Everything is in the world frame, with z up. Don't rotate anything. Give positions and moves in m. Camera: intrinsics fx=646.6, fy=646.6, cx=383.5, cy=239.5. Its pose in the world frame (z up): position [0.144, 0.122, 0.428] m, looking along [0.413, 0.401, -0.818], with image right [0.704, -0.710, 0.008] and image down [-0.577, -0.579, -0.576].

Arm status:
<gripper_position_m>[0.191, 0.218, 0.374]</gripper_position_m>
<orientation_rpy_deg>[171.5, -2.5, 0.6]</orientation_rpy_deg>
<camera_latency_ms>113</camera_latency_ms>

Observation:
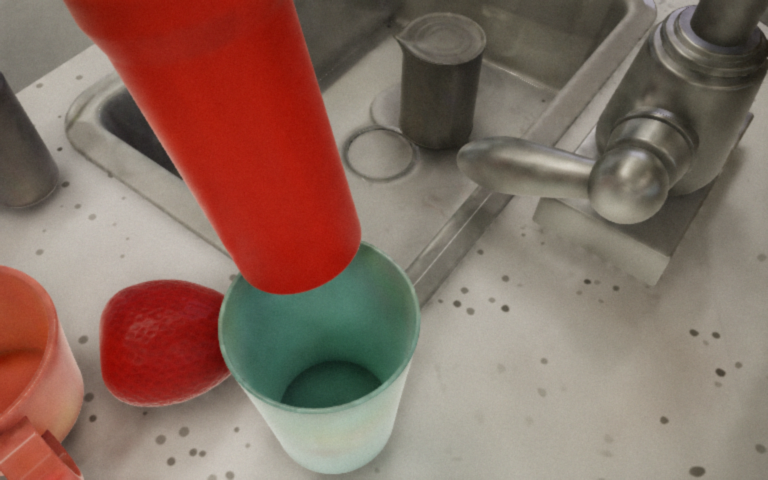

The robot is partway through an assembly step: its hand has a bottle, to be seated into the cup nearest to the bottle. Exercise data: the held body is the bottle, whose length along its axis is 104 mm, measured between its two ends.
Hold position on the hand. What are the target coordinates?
[0.191, 0.218, 0.374]
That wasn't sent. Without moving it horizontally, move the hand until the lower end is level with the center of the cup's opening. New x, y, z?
[0.191, 0.218, 0.369]
